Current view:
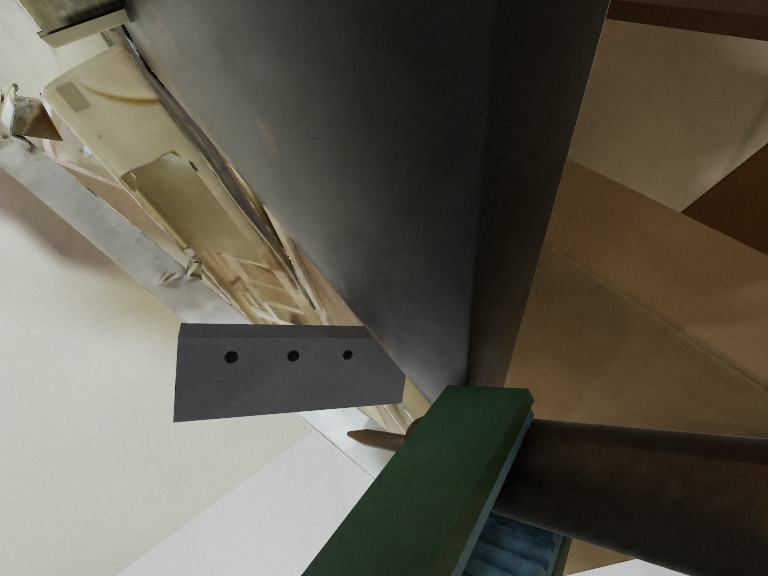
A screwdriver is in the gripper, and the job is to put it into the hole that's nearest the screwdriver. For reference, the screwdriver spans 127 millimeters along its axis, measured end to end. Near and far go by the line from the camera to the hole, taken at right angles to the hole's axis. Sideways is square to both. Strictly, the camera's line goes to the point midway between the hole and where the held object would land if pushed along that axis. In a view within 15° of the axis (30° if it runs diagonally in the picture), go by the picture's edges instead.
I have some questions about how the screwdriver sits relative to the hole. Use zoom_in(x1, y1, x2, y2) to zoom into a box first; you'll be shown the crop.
zoom_in(200, 240, 470, 510)
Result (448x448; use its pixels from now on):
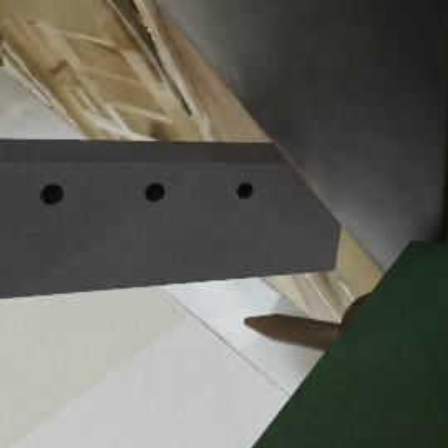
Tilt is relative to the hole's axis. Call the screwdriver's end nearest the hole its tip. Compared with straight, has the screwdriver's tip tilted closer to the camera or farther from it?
Farther from the camera.
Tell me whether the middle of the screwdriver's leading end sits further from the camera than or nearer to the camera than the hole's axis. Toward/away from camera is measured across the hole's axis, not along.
Nearer
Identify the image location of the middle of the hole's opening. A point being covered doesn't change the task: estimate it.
(155, 192)
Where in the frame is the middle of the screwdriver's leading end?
(247, 321)
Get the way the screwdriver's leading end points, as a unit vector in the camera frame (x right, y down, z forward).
[-0.64, 0.18, 0.75]
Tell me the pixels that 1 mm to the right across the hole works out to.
2.9
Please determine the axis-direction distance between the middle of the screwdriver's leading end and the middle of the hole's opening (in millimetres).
93.5 mm
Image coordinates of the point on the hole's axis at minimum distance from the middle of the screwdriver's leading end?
(238, 338)
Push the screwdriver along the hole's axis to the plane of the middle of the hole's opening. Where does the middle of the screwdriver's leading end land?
(160, 182)
